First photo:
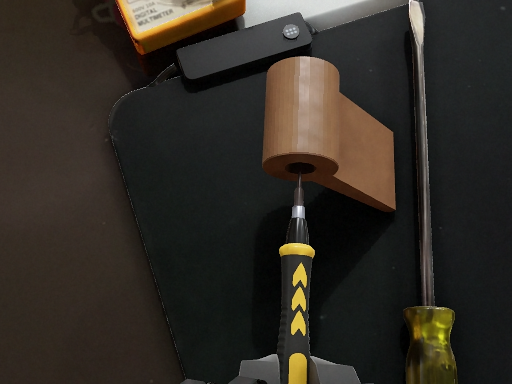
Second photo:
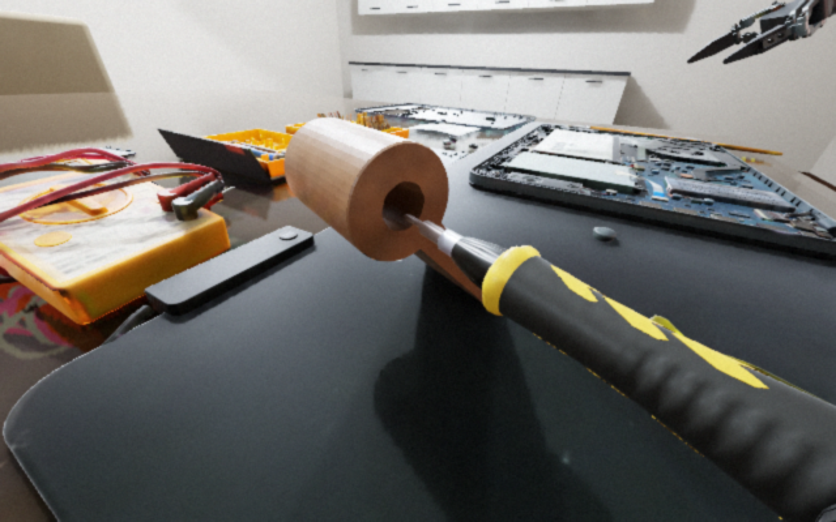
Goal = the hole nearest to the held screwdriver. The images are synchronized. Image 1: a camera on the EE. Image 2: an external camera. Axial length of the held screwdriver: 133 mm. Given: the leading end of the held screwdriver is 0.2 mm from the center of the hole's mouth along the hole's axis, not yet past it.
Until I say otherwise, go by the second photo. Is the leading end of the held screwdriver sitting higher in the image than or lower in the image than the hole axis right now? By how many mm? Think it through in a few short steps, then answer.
Leading end at [404, 214], hole at [404, 207]
Gap along the axis ≈ 0.2 mm
Pushed straight in, it lands at [403, 214]
Its miss has a component of 6.8 px toward the bottom of the picture
Scale that way ≈ 3.75 px/mm
Offset = 6.8 / 3.75 = 1.8 mm
Final answer: 1.8 mm lower
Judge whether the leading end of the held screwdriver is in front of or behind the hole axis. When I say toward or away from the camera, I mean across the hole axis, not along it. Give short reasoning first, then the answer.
The second photo: leading end at [404, 214], hole at [404, 207]
The first photo: leading end at [299, 170], hole at [300, 168]
Let g be the gap along the axis, d the offset away from the second photo's camera, and s the offset downward in the second photo
s ≈ 1.8 mm
In the second photo it looks 1.0 mm out along the axis: 0.66 g + 0.75 d - 0.01 s = 1.0
In the first photo it looks 1.0 mm out along the axis: 0.93 g + 0.23 d + 0.29 s = 1.0
Solving: g = 0.2 mm, d = 1.2 mm
Final answer: Behind
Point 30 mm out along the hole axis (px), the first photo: [298, 236]
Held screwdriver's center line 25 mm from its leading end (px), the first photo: [297, 226]
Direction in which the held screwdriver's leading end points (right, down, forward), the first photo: [0.06, -0.95, 0.31]
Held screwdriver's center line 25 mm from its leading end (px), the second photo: [471, 255]
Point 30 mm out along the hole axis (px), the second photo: [490, 254]
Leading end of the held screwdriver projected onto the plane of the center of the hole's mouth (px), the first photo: [299, 170]
